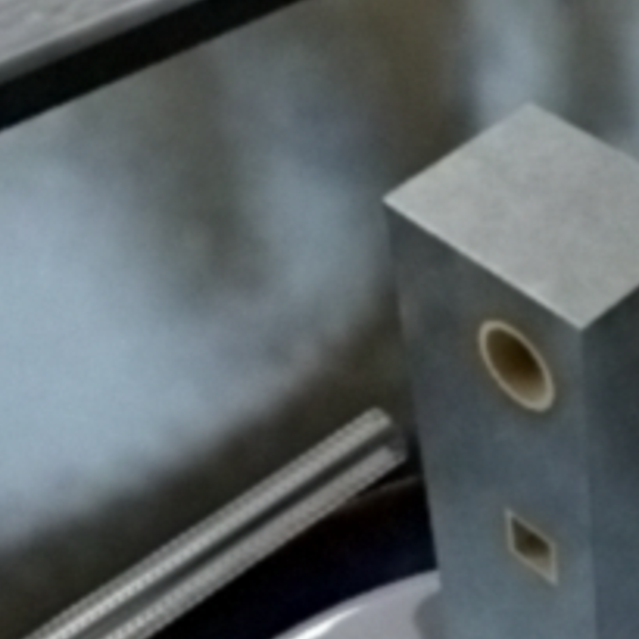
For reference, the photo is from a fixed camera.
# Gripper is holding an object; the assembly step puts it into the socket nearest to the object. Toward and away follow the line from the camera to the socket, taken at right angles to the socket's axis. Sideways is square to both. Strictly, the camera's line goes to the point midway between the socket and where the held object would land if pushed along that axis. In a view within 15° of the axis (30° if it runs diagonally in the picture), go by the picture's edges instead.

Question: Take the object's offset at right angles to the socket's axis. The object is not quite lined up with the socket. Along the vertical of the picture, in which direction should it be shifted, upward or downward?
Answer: Downward
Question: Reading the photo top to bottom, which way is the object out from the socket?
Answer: Toward the top
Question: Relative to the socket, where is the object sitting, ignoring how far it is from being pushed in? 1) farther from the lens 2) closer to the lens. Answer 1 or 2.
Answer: 1
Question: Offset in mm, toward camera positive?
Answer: -7 mm
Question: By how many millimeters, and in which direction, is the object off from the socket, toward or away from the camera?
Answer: 7 mm away from the camera
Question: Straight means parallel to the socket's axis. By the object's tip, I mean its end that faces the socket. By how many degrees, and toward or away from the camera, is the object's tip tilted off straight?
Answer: 3 degrees, away from the camera.
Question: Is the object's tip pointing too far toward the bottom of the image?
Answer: Yes
